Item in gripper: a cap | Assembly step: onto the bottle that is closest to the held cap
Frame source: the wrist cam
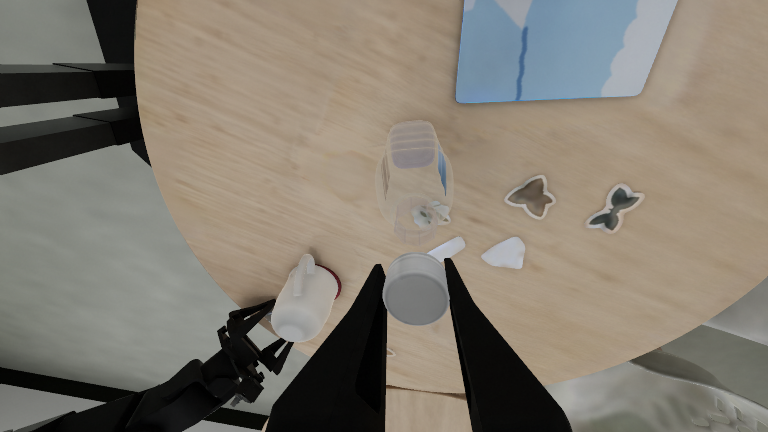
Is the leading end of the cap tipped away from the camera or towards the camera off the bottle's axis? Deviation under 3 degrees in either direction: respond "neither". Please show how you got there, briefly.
If it were straight, the cap would be seen about 41° from end-on
It's seen about 33° from end-on
Its back end leans 41 - 33 = 8° towards the camera, so its leading end points away from the camera
Answer: Away
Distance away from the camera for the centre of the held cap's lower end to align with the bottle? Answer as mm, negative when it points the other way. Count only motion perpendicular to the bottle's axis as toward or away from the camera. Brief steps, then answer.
Leading end at [416, 275], bottle at [415, 228]
Gap along the axis ≈ 24.8 mm
Pushed straight on, it lands at [415, 249]
Its miss has a component of 20.9 px away from the camera
Scale that way ≈ 1.36 px/mm
Offset = 20.9 / 1.36 = 15.4 mm
Answer: -15.4
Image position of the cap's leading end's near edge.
[415, 250]
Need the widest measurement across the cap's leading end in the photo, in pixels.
58 px
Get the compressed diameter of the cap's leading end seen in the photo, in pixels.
49 px
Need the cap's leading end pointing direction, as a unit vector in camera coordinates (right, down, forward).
[0.13, -0.35, 0.93]
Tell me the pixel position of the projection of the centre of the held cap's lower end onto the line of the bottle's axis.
[416, 253]
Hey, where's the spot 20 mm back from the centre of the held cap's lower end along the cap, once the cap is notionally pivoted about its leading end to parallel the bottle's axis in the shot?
[417, 303]
